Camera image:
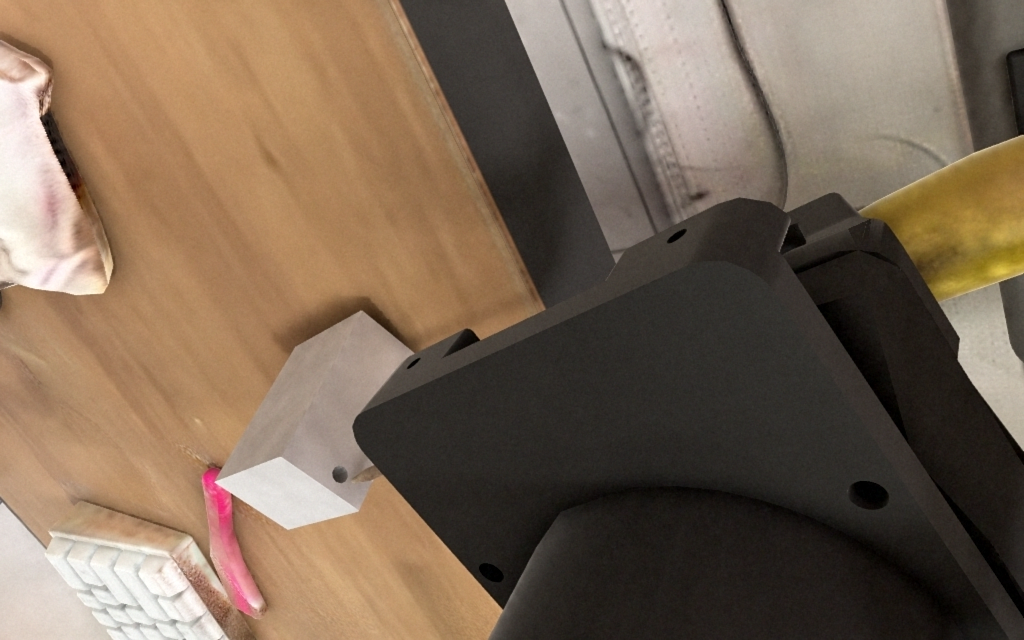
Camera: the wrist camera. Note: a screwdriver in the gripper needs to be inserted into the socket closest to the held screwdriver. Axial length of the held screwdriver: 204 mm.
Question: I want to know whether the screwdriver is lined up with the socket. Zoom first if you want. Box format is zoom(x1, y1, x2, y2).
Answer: zoom(310, 420, 410, 520)
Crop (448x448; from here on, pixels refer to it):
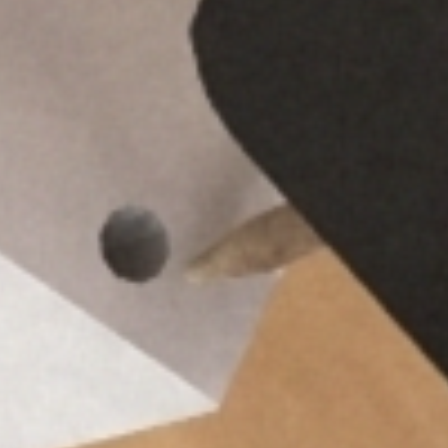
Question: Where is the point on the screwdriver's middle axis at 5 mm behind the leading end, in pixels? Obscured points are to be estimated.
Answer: (239, 254)
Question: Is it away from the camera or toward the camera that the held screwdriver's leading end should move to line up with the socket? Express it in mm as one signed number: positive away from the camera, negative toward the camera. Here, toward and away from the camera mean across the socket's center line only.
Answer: -4
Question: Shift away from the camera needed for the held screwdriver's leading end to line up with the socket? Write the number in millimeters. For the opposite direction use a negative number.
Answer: -4
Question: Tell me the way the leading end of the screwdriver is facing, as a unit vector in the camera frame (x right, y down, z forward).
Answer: [-0.73, 0.37, 0.57]
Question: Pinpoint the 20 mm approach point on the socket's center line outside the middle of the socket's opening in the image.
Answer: (296, 192)
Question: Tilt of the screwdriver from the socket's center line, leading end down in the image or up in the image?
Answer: down
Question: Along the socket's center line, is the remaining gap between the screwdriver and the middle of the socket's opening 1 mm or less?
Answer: yes
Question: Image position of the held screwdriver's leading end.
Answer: (194, 273)
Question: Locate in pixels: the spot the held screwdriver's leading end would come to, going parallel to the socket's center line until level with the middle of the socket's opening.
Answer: (192, 273)
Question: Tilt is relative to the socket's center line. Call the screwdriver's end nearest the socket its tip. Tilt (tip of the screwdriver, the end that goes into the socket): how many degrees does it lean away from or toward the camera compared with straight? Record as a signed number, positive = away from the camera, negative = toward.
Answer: -8°
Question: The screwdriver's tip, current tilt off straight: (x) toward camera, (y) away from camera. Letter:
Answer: x
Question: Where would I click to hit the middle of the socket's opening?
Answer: (134, 244)
